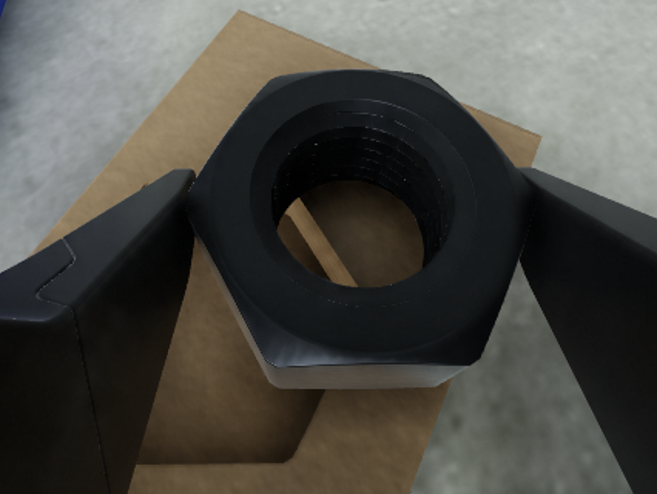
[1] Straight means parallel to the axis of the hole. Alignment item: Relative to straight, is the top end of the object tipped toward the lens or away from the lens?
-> The top end is tipped 2° toward the lens.
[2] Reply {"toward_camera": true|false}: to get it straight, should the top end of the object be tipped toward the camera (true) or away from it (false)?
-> {"toward_camera": false}
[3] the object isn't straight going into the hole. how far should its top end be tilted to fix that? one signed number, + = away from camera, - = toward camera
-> +2°
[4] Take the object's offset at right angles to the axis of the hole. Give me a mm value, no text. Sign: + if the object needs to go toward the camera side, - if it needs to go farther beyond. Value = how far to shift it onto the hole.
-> 9
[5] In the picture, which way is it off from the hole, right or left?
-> right
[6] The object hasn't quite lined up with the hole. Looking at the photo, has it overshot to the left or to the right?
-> It has overshot to the right.
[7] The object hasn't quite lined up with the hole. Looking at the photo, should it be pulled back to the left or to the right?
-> It should be pulled back to the left.
